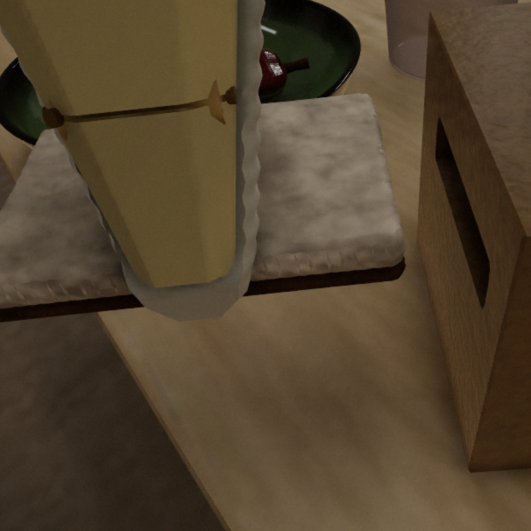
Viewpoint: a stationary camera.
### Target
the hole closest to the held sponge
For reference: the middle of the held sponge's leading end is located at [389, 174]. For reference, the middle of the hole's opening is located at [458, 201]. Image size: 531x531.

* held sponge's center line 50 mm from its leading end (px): [211, 194]
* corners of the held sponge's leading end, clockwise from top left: [374, 92], [409, 235], [409, 276], [375, 130]
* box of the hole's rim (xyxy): [434, 112, 491, 313]
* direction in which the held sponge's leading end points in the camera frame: [0.99, -0.11, -0.02]
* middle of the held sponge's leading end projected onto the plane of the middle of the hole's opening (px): [463, 168]
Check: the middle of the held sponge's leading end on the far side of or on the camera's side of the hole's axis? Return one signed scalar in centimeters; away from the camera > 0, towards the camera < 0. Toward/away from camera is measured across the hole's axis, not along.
-0.9
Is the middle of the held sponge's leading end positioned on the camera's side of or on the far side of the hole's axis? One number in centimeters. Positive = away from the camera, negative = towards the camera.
-0.9
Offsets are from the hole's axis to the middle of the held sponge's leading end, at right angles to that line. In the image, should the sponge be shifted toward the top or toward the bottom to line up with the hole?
Toward the bottom
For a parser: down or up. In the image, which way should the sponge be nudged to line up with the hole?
down
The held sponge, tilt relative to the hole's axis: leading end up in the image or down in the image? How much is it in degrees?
up, 1°
